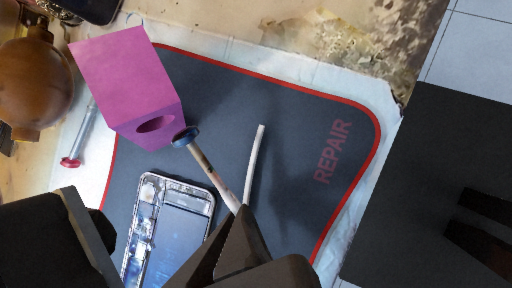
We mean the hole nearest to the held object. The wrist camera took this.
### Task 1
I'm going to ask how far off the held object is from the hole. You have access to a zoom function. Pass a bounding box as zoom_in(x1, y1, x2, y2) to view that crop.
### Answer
zoom_in(100, 70, 250, 220)
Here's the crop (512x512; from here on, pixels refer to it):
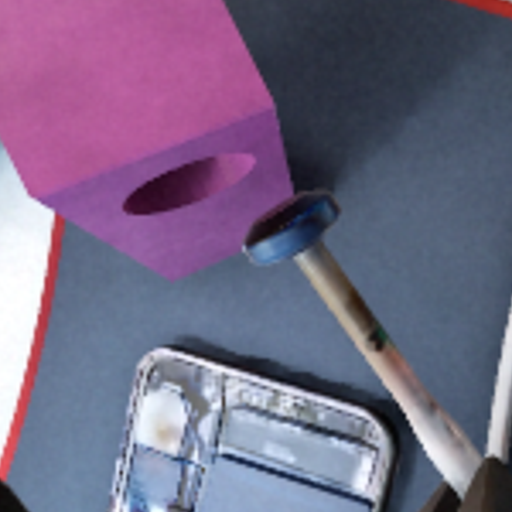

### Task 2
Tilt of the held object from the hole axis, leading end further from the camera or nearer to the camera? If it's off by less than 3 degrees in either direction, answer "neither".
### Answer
Nearer

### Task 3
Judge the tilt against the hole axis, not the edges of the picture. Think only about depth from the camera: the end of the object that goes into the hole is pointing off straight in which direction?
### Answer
Toward the camera

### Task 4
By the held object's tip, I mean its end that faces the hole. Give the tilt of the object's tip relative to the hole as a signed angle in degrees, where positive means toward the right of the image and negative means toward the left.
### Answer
-9°

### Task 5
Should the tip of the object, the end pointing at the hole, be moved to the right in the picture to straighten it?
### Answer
Yes

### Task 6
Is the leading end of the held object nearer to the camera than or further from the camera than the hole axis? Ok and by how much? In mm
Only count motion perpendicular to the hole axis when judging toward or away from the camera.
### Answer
Further, 9 mm

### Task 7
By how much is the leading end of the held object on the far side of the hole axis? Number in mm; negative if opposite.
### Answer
9

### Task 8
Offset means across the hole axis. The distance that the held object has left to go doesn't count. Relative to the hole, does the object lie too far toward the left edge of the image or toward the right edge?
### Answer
It lies too far toward the right edge.
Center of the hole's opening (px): [191, 184]
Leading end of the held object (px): [278, 208]
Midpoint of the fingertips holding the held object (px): [485, 483]
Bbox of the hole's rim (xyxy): [122, 153, 255, 214]
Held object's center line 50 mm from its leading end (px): [419, 408]
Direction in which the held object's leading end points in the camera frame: [-0.47, -0.82, -0.33]
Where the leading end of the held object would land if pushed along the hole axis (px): [260, 172]
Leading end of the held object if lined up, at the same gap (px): [211, 223]
